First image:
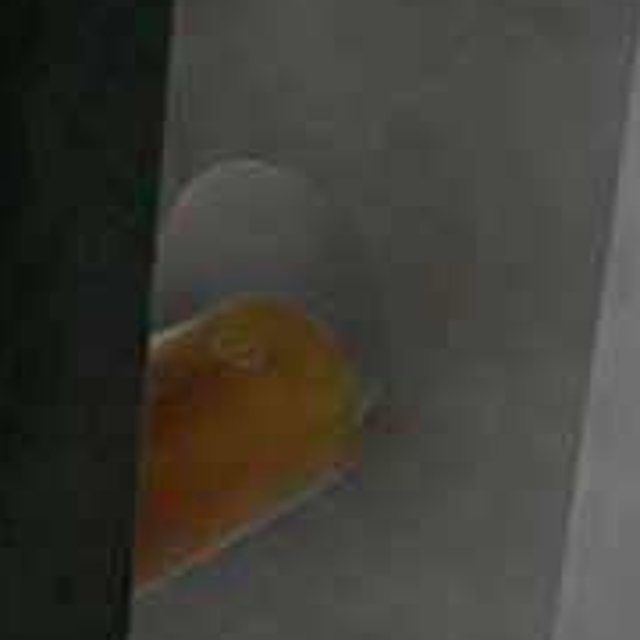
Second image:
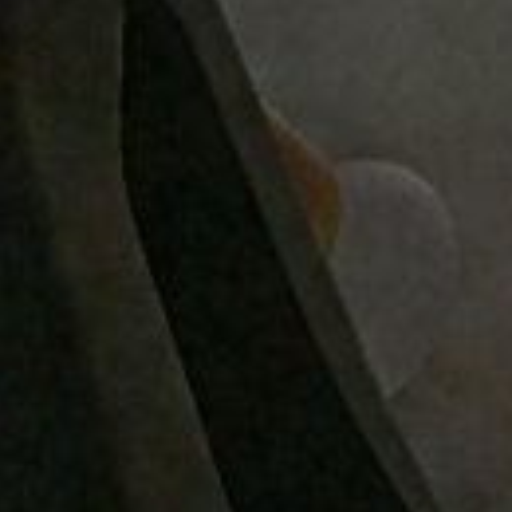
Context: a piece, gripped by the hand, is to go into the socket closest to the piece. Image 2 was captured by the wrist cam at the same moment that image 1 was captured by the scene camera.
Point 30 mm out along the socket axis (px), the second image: [81, 67]
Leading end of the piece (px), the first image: [296, 384]
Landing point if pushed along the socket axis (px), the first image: [321, 373]
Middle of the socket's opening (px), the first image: [270, 306]
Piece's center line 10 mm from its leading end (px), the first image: [160, 455]
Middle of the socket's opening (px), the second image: [347, 284]
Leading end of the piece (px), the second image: [283, 239]
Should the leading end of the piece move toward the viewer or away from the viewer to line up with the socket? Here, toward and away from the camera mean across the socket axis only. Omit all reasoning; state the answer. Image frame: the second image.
Toward
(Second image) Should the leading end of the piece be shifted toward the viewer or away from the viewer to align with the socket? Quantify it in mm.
Toward, 4.2 mm
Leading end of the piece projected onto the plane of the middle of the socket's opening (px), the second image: [298, 251]
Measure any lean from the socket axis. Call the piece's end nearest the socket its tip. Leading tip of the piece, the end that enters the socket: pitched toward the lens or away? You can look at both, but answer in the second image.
Toward the lens
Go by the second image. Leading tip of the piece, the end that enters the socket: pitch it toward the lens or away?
Away
